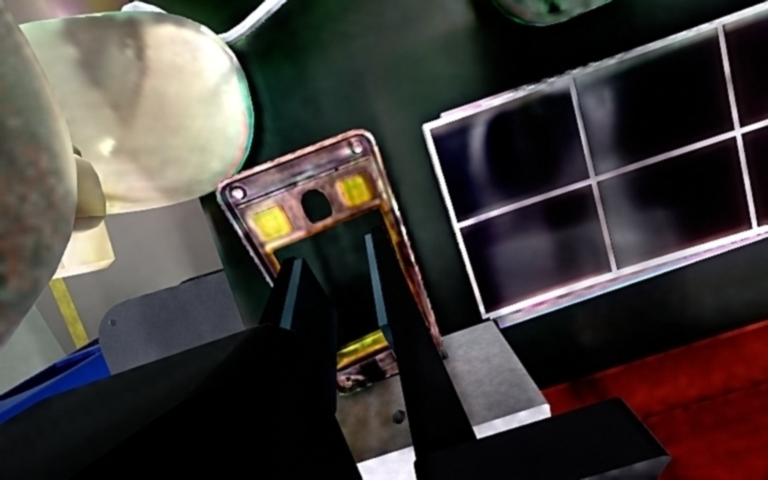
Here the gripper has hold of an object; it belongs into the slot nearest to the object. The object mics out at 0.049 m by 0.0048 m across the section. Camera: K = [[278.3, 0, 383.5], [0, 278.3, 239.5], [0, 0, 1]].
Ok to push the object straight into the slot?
Not yet. Twist the object 8 deg clockwise, as seen from its back end. Then slide it straight in.
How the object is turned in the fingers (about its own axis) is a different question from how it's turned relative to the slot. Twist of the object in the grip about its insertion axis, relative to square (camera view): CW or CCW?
CCW
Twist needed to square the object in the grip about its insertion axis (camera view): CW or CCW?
CW
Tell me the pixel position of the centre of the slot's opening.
(392, 371)
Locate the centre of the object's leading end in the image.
(392, 370)
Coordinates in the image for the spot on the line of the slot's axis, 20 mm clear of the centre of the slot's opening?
(376, 338)
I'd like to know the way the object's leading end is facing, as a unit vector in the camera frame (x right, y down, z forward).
[0.32, 0.86, 0.41]
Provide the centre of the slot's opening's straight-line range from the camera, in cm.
13.3 cm
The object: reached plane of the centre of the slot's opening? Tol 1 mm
yes
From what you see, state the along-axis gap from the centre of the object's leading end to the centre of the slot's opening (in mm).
0
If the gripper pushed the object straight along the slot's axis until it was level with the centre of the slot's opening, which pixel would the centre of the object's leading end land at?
(392, 370)
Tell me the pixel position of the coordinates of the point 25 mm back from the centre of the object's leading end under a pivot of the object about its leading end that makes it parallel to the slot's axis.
(372, 328)
